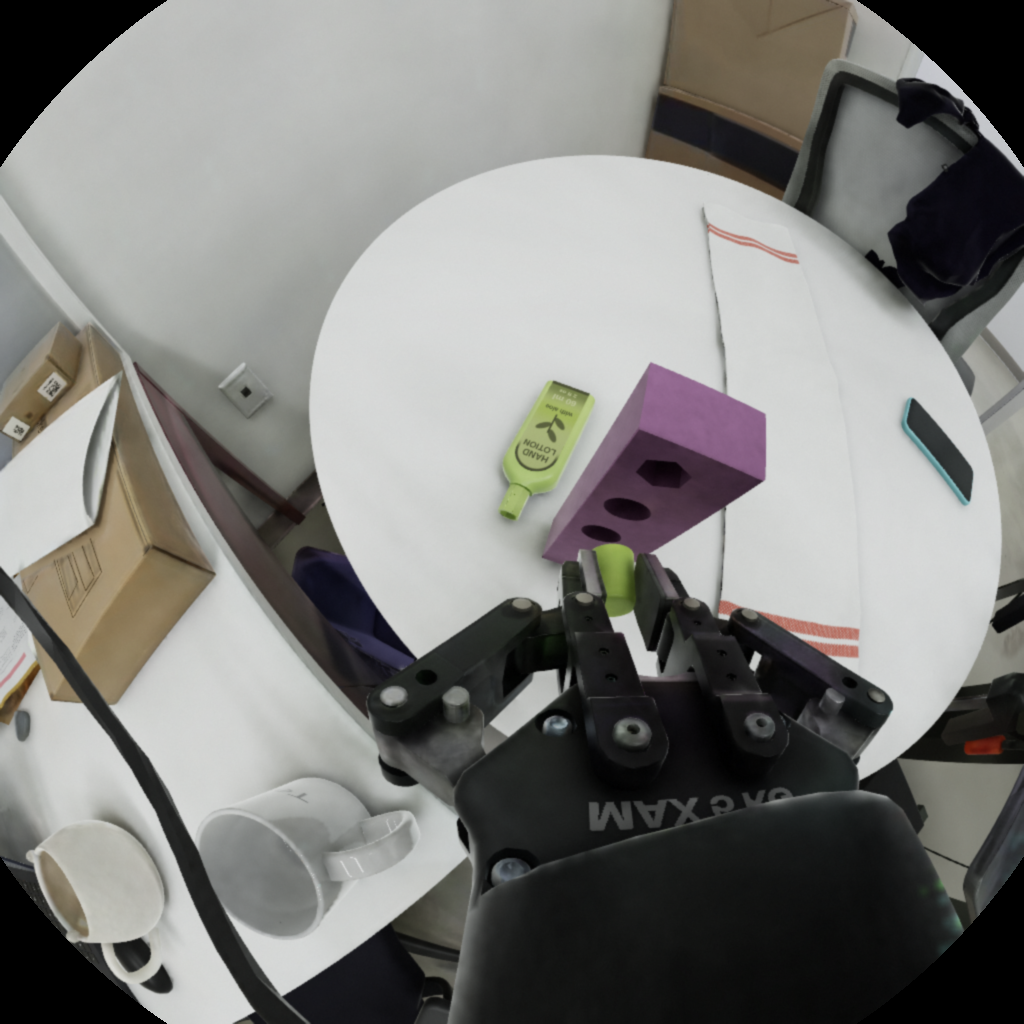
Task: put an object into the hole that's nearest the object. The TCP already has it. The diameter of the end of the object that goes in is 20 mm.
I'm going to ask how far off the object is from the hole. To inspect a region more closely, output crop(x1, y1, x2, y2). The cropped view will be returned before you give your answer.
crop(520, 460, 680, 620)
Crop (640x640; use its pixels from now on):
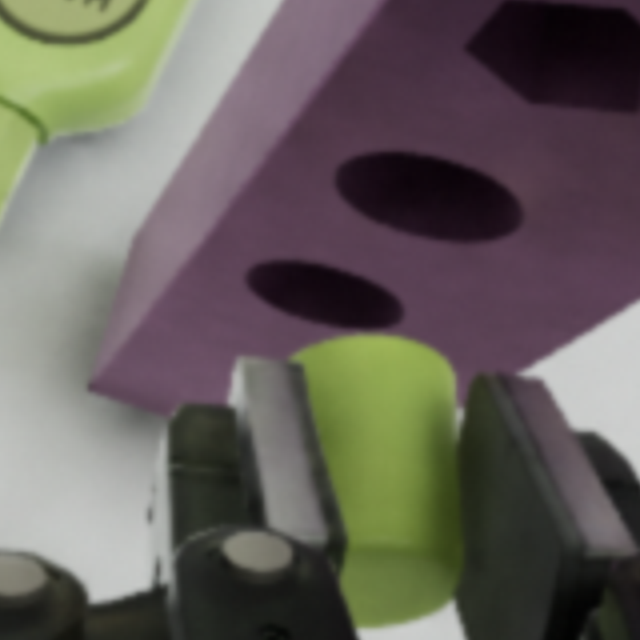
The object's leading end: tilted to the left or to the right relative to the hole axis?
left
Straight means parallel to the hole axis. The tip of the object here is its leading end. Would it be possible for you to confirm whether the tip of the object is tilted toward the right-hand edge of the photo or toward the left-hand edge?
It is tilted toward the left-hand edge.
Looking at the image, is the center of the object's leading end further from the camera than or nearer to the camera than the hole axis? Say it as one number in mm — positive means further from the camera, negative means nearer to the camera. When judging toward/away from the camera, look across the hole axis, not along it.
+3.9
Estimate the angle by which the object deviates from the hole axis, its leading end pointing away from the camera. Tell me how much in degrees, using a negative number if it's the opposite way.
+15.2
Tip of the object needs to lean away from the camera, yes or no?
No
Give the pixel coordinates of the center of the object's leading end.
(362, 384)
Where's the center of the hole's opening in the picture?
(428, 199)
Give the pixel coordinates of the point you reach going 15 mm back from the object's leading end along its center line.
(369, 511)
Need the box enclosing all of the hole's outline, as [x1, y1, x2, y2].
[334, 152, 523, 242]
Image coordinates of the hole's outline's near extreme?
(438, 157)
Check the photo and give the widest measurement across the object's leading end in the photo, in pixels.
186
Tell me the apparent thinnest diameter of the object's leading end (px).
100
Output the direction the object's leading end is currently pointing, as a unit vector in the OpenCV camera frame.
[0.07, -0.78, 0.62]
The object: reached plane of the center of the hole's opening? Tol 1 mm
no
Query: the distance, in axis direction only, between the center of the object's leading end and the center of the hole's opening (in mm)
20.7
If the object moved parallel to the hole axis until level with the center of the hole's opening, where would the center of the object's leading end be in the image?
(403, 208)
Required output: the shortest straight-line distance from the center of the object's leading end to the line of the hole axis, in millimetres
4.6
